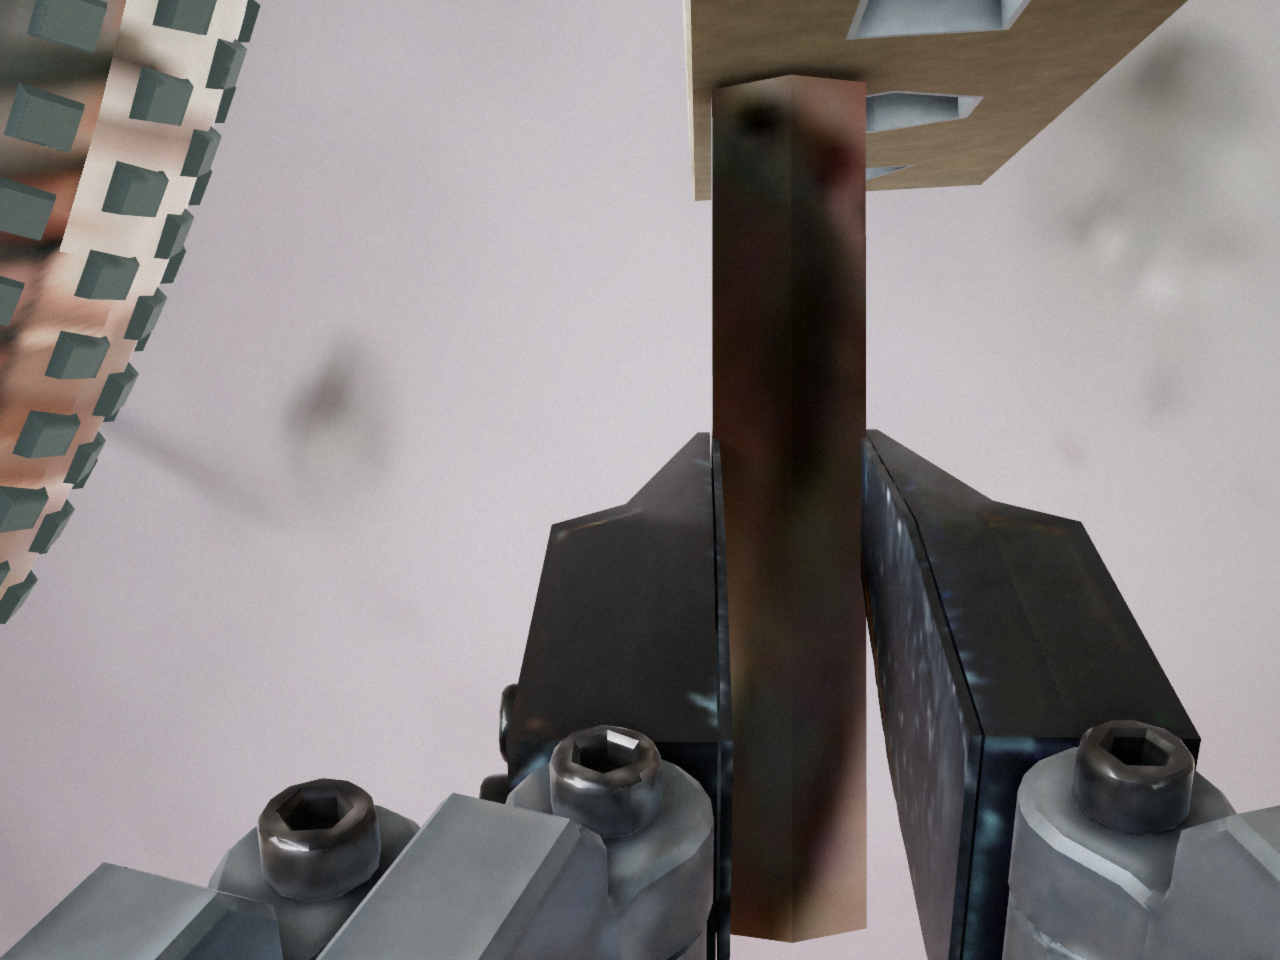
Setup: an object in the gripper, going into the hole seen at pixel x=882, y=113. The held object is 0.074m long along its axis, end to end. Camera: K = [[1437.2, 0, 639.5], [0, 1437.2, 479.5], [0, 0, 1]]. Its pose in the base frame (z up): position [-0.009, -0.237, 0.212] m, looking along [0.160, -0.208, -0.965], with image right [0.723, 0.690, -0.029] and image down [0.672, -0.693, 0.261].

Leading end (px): [786, 96]
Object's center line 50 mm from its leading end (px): [806, 651]

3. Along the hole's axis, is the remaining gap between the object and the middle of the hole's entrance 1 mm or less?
Yes
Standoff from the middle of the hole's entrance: 0.8 mm
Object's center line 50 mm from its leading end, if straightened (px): [811, 648]

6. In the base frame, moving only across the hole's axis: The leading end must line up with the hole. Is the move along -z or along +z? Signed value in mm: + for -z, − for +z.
12.5

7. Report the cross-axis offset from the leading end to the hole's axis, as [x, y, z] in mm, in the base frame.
[9.2, 5.5, -12.5]

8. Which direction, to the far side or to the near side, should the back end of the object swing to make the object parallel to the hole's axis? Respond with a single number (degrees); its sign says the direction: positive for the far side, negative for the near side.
2

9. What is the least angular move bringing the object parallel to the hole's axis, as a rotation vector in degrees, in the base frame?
[1, 2, 1]

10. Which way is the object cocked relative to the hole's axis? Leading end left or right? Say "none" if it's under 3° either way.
none

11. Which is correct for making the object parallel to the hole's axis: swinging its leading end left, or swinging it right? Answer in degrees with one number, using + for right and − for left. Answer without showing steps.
-1

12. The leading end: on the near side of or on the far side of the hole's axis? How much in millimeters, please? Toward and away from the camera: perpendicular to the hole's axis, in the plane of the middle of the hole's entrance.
Near side, 13.8 mm

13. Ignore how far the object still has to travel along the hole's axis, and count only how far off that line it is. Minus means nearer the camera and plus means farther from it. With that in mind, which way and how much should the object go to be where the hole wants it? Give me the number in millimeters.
+13.8 mm

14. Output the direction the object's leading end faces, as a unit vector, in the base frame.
[-0.70, 0.67, -0.26]
